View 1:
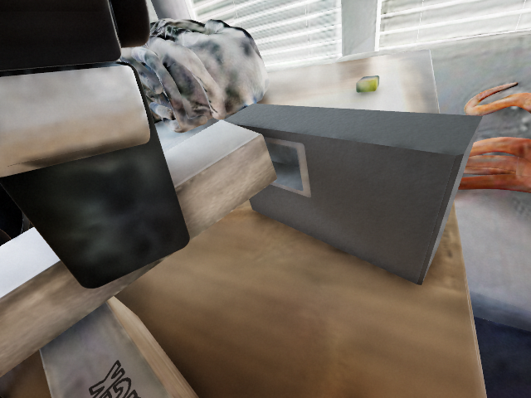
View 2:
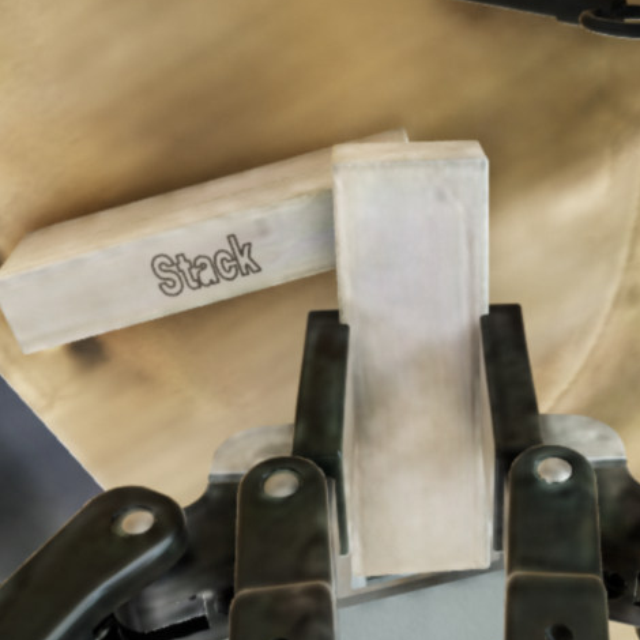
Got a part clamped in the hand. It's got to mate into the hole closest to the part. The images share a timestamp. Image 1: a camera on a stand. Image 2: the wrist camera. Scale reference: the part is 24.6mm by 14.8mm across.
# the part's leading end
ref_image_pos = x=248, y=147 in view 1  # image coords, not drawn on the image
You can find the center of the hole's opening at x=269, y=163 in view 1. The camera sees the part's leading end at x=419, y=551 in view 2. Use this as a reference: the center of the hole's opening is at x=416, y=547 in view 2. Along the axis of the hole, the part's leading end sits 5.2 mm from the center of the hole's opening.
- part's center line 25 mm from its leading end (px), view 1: x=177, y=192
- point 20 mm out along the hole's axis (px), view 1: x=225, y=197
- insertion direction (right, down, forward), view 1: [0.65, -0.58, 0.49]
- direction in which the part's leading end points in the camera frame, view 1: [0.77, -0.57, 0.29]
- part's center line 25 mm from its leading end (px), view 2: x=416, y=429
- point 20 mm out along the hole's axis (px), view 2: x=390, y=463
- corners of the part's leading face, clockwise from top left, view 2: x=352, y=534, x=481, y=526, x=490, y=569, x=352, y=578
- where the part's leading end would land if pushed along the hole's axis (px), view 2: x=426, y=573
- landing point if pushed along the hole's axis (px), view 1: x=259, y=139
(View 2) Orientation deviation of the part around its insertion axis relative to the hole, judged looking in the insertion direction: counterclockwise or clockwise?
counterclockwise
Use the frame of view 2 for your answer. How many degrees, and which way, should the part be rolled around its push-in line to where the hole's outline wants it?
1.5° clockwise.
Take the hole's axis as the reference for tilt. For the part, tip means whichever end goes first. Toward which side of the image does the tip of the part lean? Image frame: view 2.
Left
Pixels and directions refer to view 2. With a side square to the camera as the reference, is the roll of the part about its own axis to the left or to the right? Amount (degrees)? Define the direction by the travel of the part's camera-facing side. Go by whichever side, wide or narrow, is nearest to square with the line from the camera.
2.6° right
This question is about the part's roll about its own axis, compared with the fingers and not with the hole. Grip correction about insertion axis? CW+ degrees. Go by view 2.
+2.8°
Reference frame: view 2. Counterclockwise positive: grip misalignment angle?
+2.8°
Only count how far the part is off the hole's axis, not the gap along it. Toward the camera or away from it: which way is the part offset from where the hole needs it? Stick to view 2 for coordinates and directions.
Toward
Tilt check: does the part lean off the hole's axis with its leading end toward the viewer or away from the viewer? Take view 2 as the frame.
toward
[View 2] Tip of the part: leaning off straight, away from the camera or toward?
Toward
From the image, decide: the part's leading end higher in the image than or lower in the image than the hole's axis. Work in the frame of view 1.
higher
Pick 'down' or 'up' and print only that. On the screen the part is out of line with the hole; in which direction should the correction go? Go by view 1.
down
